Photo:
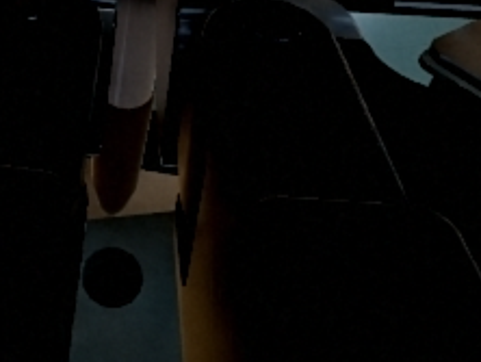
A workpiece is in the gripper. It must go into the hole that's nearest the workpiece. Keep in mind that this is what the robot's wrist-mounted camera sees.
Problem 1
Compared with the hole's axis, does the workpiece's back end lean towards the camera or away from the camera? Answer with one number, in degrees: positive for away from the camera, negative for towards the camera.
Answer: 0
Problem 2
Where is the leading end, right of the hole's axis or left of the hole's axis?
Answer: left
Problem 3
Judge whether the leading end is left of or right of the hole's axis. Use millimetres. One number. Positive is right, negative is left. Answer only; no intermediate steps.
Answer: -2
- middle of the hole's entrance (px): [112, 276]
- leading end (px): [111, 211]
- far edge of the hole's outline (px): [115, 247]
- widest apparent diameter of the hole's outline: 62 px
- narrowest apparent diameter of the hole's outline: 59 px
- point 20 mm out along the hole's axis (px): [119, 218]
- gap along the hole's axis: 22 mm
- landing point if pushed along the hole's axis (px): [103, 274]
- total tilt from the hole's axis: 0 deg
